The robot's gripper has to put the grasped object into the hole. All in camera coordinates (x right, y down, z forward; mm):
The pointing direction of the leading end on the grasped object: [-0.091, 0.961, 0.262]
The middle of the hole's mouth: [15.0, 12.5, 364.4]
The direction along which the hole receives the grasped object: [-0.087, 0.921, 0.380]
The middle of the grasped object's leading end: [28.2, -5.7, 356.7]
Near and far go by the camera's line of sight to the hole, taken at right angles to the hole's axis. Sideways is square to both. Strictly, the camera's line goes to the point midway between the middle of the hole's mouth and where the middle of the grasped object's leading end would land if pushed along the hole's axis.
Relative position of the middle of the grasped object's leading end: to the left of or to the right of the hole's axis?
Right

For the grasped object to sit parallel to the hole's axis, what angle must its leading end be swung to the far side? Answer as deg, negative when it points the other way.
7

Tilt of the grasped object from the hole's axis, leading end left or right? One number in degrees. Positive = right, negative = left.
0
